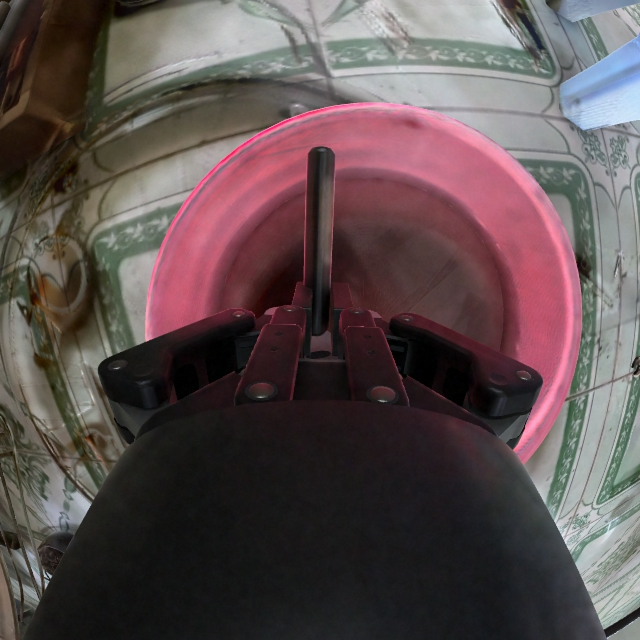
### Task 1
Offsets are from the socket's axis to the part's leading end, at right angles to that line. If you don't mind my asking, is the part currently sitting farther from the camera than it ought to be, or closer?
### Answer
closer

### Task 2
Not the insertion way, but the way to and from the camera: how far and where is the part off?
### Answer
8.0 mm too close to the camera

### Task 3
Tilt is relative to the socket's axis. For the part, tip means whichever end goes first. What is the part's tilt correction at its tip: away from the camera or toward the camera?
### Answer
The tip needs 11° toward the camera.

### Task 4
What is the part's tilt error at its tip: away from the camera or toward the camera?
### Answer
The tip is off by 11° away from the camera.

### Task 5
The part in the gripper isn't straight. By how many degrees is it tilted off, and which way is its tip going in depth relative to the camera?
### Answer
11°, tip away from the camera

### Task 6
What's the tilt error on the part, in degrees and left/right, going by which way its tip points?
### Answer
7° left
